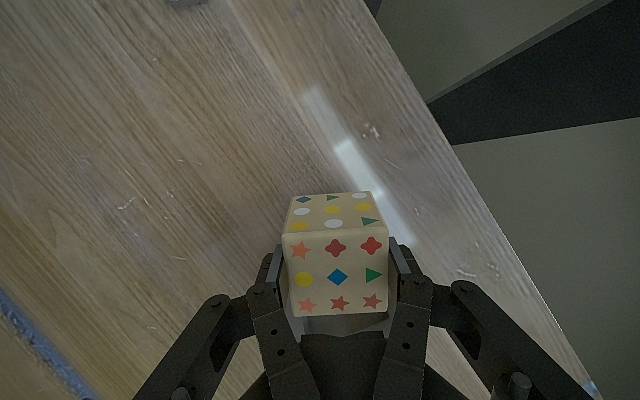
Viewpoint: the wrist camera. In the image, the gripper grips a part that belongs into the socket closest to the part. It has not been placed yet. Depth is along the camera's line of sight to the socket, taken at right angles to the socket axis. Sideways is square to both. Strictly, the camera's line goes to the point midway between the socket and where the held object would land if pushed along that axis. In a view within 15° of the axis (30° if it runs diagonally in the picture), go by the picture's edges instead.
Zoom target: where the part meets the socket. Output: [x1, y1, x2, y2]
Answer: [230, 160, 470, 400]
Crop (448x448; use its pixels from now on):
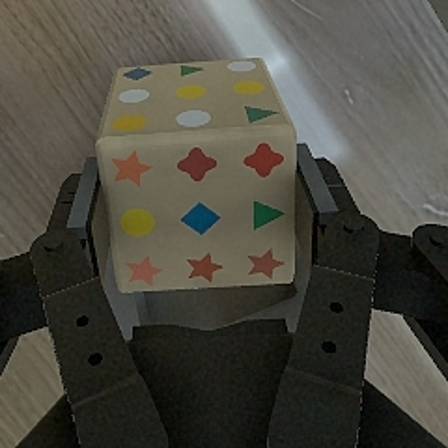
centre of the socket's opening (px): x=199, y=252
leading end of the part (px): x=200, y=231
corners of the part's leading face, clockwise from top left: x=131, y=191, x=264, y=182, x=294, y=285, x=118, y=295
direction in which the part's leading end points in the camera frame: [0.08, 0.92, 0.38]
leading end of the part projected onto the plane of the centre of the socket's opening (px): x=211, y=251
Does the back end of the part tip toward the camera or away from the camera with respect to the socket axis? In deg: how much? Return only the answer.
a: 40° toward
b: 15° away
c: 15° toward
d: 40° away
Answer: b
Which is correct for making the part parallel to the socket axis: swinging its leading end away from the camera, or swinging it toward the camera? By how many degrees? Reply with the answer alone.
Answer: 15° away
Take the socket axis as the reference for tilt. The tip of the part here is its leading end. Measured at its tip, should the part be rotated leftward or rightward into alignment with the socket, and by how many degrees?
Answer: Rightward, 20°
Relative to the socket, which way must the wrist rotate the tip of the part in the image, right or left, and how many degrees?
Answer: Right, 20 degrees
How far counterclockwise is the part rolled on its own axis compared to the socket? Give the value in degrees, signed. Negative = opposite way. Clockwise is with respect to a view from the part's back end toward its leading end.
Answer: -11
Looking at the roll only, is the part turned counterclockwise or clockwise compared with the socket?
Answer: clockwise
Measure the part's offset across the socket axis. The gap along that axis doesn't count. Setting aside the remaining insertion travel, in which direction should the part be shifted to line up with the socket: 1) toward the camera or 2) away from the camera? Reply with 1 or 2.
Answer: 2
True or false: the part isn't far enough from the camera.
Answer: True
